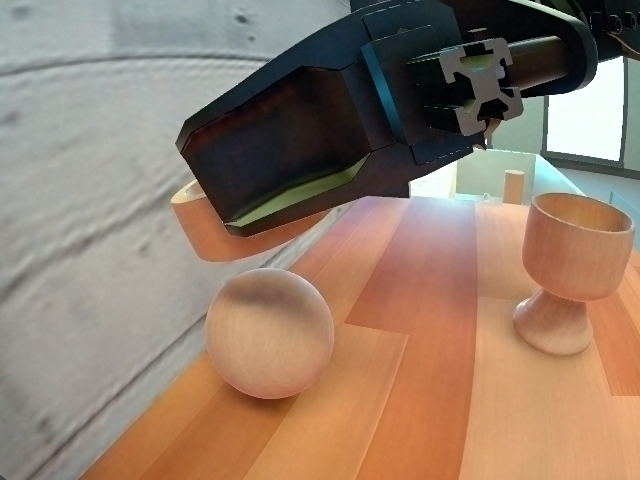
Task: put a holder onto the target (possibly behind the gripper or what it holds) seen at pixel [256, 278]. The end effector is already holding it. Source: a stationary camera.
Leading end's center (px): [264, 219]
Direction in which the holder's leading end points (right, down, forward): [0.31, 0.85, 0.43]
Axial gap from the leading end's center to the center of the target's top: 16 mm
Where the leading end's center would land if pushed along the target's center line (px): [272, 271]
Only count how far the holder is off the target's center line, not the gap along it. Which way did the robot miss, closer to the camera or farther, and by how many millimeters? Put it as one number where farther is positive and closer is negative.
+2 mm
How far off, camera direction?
2 mm too far from the camera.
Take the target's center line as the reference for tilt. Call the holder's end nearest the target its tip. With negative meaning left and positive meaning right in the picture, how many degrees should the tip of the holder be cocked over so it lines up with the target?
-13.4°
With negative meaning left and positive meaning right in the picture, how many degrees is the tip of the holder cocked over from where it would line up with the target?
13.4°
